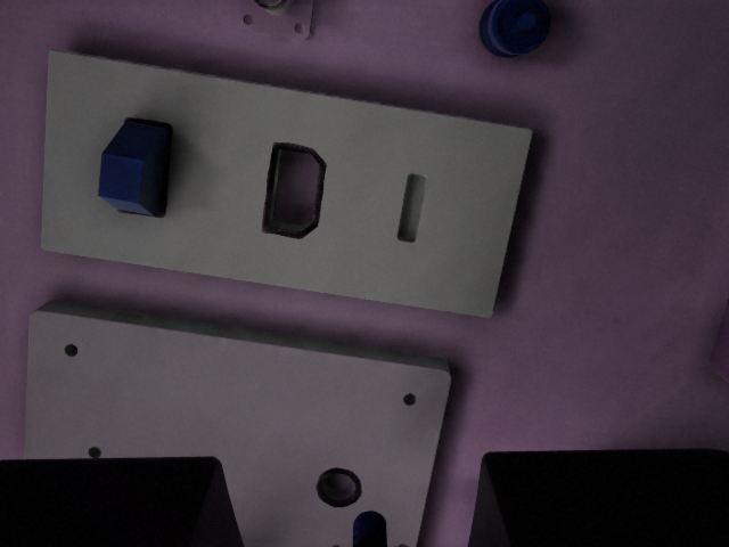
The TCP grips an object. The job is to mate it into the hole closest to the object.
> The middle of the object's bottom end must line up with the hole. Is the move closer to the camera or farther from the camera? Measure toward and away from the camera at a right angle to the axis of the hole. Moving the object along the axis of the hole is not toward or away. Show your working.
Leading end at (369, 524), hole at (339, 488)
Gap along the axis ≈ 24.5 mm
Pushed straight in, it lands at (368, 470)
Its miss has a component of 18.2 px closer to the camera
Scale that way ≈ 3.19 px/mm
Offset = 18.2 / 3.19 = 5.7 mm
So: farther
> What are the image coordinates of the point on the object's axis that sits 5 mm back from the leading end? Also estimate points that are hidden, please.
(369, 537)
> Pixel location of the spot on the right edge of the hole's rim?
(355, 488)
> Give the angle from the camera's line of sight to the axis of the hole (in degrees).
33°
